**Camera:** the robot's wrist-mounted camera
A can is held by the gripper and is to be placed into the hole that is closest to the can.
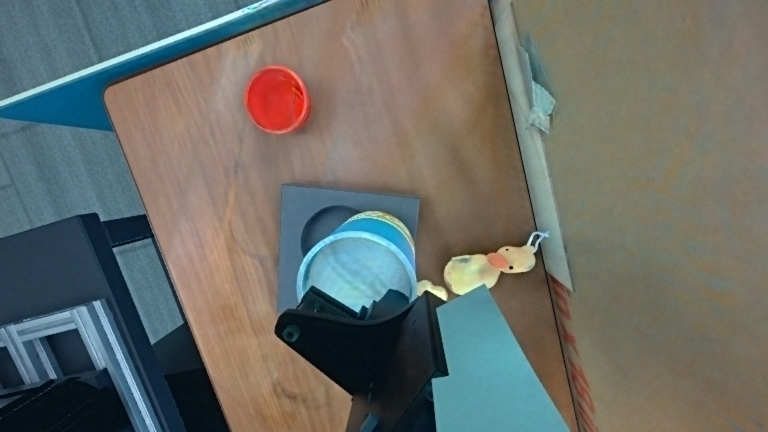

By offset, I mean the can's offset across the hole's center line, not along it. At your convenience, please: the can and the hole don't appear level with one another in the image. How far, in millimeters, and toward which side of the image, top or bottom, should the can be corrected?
Toward the top, 3.7 mm
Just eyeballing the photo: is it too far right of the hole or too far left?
It's too far right.
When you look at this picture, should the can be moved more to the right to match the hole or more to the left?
left
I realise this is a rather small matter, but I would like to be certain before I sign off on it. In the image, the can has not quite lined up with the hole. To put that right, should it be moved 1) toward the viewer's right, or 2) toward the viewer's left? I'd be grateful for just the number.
2
